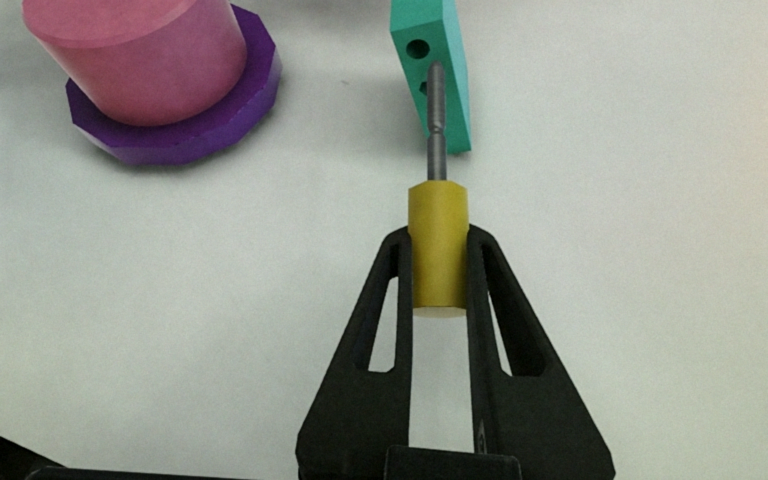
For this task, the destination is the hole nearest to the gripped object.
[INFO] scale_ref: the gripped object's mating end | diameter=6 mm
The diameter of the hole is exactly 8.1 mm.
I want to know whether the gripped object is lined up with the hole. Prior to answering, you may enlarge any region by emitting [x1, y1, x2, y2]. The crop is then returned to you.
[370, 10, 490, 130]
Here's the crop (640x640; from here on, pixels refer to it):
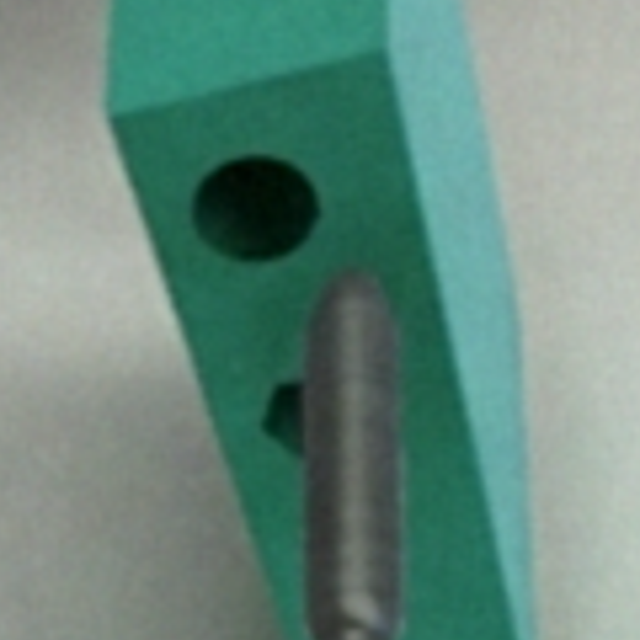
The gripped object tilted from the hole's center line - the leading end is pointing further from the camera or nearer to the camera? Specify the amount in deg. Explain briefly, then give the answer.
Leading end at (350, 285)
20 mm back along its center line: (353, 556)
If it were straight, that would be at (352, 528)
The difference has a component of 30.1 px further from the camera
At about 12.09 px/mm, that's 30.1 / 12.09 = 2.5 mm
Its tail end leans asin(2.5 / 20) = 7° that way, so its leading end points nearer to the camera
Answer: 7° nearer
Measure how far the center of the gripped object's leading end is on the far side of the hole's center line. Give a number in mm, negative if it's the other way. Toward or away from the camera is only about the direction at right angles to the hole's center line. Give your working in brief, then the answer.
Leading end at (350, 285), hole at (254, 210)
Gap along the axis ≈ 7.2 mm
Pushed straight in, it lands at (350, 204)
Its miss has a component of 2.6 px nearer to the camera
Scale that way ≈ 13.16 px/mm
Offset = 2.6 / 13.16 = 0.2 mm
Answer: -0.2
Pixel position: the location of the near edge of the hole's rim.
(253, 156)
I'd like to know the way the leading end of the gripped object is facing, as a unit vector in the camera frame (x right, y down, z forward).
[0.03, -0.94, 0.33]
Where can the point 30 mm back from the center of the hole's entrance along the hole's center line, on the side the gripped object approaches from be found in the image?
(248, 570)
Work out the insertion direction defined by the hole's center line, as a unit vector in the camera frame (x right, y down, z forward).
[0.05, -0.89, 0.45]
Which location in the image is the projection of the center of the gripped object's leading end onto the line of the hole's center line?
(253, 291)
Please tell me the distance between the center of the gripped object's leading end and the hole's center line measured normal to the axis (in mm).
6.1
